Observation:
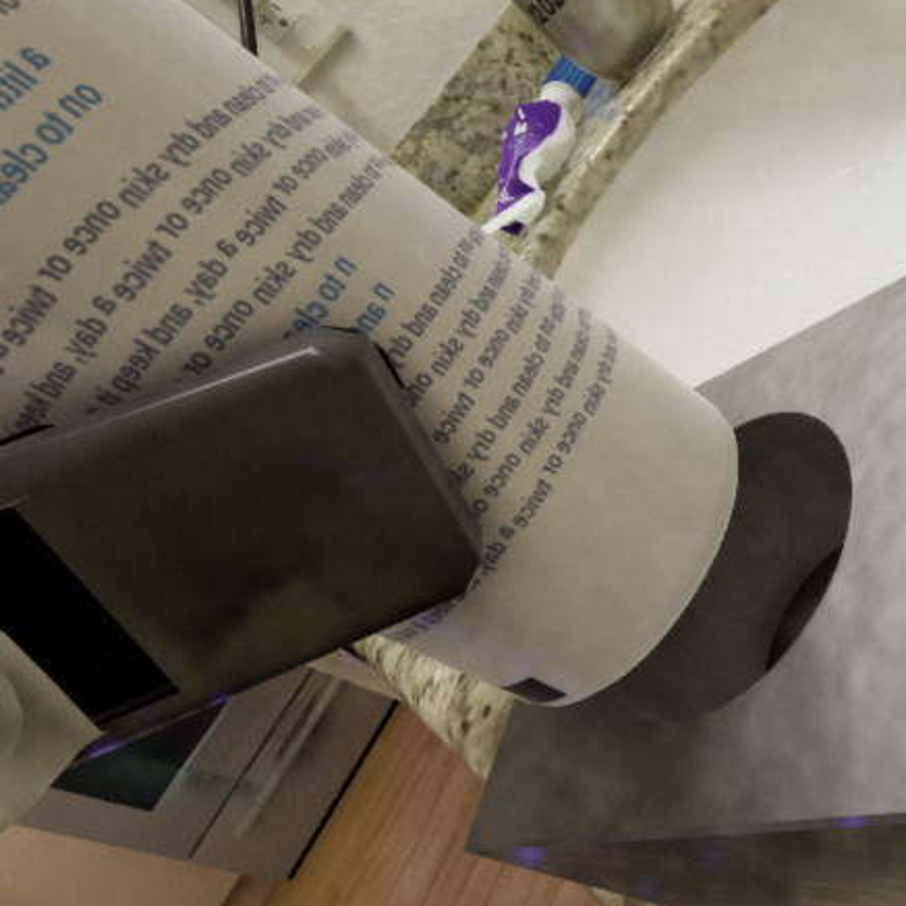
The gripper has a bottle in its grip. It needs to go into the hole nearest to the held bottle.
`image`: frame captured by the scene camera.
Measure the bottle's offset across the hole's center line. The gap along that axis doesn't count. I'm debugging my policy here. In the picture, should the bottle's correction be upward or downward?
Upward

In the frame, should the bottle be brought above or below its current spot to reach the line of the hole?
Above

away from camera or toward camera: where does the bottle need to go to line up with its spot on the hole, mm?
toward camera, 5.0 mm

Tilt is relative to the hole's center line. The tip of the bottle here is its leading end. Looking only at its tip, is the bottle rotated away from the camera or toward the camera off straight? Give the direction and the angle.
Toward the camera, 5°
